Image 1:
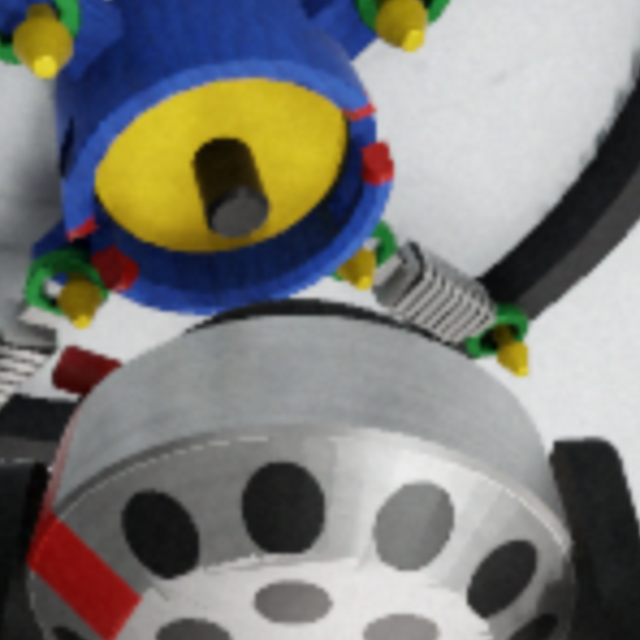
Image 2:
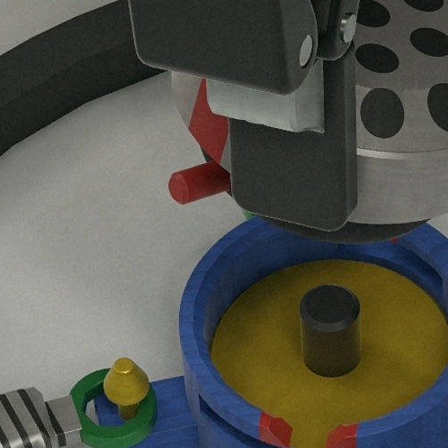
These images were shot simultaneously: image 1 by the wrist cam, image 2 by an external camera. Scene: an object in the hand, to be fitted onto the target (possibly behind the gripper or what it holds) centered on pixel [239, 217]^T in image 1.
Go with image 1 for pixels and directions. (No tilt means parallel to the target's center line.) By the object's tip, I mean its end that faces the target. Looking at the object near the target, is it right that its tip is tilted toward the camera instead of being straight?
No
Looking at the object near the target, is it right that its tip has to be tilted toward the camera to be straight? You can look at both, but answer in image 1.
Yes
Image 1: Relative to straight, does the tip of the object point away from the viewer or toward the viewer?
away
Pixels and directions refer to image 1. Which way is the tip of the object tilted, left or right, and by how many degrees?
Right, 12 degrees
